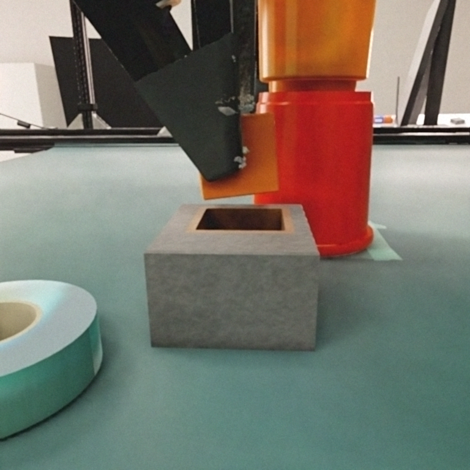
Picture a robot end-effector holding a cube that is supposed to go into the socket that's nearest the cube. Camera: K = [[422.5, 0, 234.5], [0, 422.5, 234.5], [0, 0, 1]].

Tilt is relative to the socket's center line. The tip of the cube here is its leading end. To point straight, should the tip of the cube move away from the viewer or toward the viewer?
away

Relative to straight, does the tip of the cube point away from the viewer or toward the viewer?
toward

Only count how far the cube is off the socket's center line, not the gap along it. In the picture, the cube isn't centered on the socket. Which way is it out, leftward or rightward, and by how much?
Leftward, 2 mm

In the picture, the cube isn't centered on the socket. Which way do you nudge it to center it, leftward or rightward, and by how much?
Rightward, 2 mm

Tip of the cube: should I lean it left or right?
Left.

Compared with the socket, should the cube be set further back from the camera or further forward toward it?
Further forward

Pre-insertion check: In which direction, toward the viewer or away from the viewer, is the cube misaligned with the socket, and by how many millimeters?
Away from the viewer, 8 mm
